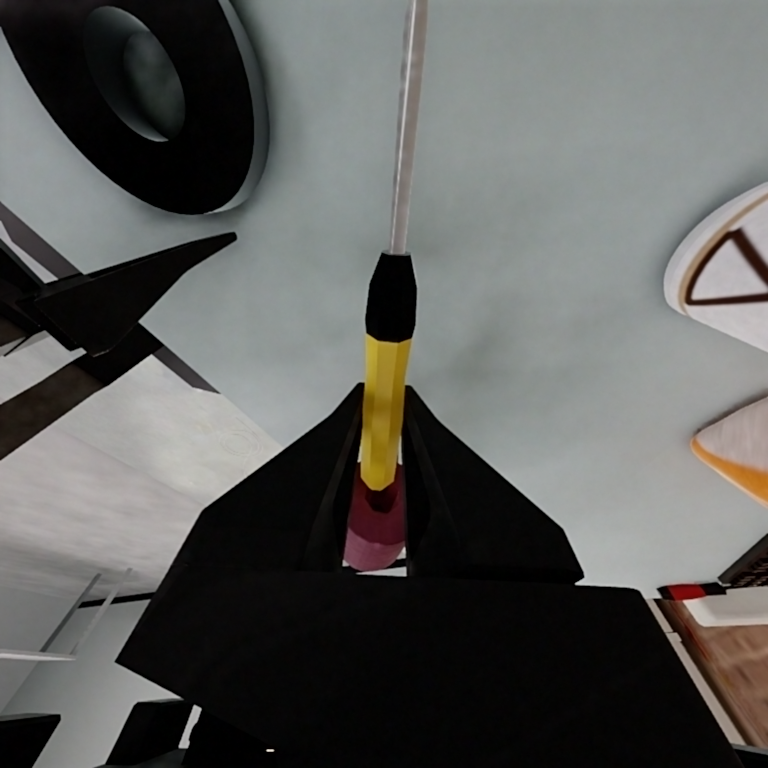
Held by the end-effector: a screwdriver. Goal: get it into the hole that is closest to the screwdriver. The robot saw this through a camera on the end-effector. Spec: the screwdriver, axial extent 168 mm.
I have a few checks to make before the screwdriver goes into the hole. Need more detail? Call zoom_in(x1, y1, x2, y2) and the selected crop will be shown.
zoom_in(300, 410, 430, 540)
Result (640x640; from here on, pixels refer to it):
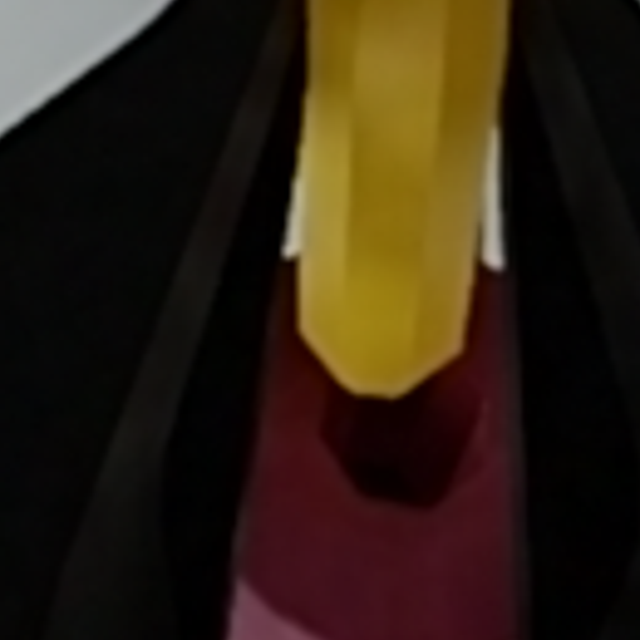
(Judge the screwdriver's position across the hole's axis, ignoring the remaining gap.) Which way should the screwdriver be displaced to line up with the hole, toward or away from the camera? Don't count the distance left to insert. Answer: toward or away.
toward
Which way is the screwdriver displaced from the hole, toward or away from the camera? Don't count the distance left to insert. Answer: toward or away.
away
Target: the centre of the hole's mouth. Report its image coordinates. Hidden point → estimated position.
(405, 418)
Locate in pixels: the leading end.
(380, 350)
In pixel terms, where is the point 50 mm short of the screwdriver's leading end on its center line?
(404, 61)
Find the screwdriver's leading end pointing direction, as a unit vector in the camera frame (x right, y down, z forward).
[-0.06, 0.78, 0.62]
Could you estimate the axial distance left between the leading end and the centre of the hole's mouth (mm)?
1.8 mm
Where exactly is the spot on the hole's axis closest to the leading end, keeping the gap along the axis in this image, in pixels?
(408, 411)
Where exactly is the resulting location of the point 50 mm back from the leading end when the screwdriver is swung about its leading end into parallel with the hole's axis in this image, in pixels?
(476, 73)
